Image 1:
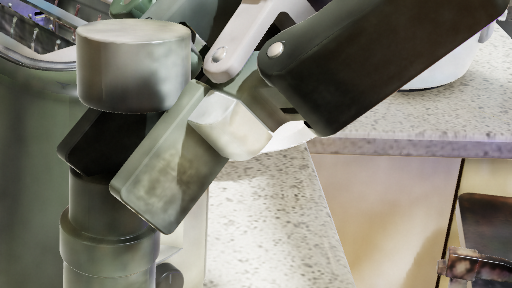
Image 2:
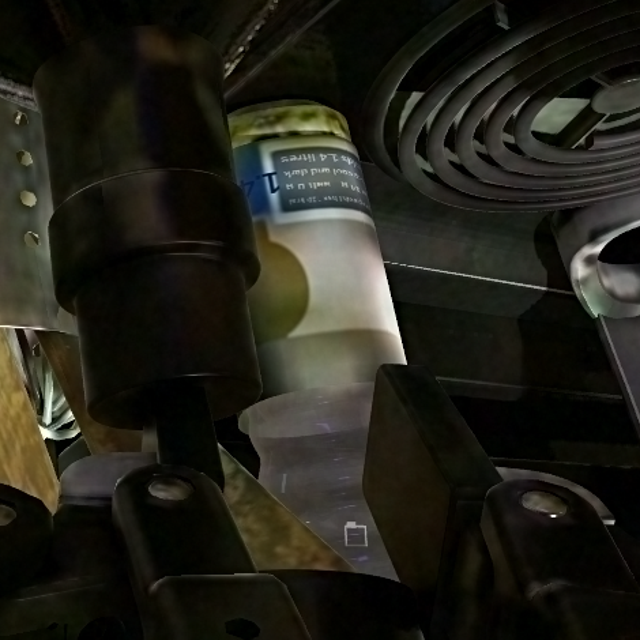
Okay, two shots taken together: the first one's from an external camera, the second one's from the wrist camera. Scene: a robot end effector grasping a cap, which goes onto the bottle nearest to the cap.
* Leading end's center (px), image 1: (134, 98)
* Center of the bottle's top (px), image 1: (112, 165)
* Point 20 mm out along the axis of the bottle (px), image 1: (113, 102)
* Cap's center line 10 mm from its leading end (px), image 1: (134, 62)
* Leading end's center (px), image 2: (298, 592)
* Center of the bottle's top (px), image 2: (175, 405)
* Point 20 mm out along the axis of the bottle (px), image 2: (196, 551)
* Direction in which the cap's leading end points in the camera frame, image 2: [0.04, -0.89, 0.46]
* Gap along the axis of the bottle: 27 mm
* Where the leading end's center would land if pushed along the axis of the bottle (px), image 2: (264, 397)
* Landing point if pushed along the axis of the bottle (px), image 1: (131, 184)

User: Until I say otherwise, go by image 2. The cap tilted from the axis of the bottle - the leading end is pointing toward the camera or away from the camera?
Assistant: Away

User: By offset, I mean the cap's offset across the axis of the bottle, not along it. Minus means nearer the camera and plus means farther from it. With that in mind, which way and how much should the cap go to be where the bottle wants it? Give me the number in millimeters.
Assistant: -2 mm

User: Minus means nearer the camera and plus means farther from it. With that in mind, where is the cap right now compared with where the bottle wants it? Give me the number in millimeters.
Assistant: +2 mm

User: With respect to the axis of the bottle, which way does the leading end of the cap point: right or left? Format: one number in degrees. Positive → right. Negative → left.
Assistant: 8

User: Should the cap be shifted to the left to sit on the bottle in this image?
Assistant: Yes

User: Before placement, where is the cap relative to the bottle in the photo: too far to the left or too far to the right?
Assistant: It's too far to the right.

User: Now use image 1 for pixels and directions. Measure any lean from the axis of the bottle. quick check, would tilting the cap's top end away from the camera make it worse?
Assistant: yes
